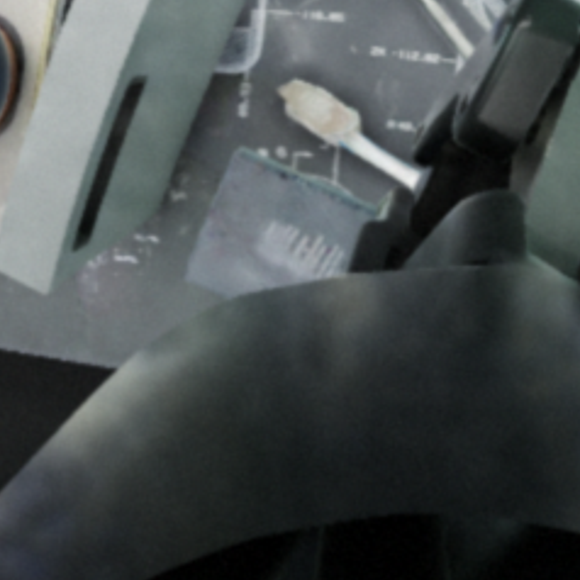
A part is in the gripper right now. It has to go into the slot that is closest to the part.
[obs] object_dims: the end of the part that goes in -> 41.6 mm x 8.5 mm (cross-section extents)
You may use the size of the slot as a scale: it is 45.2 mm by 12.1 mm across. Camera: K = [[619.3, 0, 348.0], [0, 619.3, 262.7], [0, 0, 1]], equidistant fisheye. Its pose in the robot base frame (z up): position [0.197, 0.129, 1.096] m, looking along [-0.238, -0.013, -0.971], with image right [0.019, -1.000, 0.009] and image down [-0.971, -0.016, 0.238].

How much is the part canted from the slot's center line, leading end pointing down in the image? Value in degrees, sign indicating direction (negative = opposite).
0
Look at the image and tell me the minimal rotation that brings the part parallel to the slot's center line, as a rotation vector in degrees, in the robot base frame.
[-1, 0, 0]
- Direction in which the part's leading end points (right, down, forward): [-0.91, -0.41, -0.12]
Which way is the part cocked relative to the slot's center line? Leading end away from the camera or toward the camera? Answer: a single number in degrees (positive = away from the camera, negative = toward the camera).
-1
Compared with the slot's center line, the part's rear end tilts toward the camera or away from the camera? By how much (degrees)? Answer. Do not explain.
Away, 1 deg
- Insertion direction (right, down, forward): [-0.91, -0.41, -0.11]
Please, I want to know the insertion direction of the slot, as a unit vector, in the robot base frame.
[0.41, 0.91, 0.00]
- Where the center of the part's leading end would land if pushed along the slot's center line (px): (124, 175)
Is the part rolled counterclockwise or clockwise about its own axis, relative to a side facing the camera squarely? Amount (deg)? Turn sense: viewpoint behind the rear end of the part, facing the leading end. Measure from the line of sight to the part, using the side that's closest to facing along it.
Counterclockwise, 19 deg
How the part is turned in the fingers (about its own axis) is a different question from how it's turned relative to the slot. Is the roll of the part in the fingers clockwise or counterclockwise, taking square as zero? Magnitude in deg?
Counterclockwise, 5 deg
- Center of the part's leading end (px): (207, 213)
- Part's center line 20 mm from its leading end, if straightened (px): (271, 242)
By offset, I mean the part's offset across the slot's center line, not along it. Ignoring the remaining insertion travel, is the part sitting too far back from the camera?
Yes.
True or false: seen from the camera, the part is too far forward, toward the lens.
False
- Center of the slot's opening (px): (106, 165)
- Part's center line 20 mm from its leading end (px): (272, 242)
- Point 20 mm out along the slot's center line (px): (174, 196)
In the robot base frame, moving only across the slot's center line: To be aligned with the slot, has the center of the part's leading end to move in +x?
Yes
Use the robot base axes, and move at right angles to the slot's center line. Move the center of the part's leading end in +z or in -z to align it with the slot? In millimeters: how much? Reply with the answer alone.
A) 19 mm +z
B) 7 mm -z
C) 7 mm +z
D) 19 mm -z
A
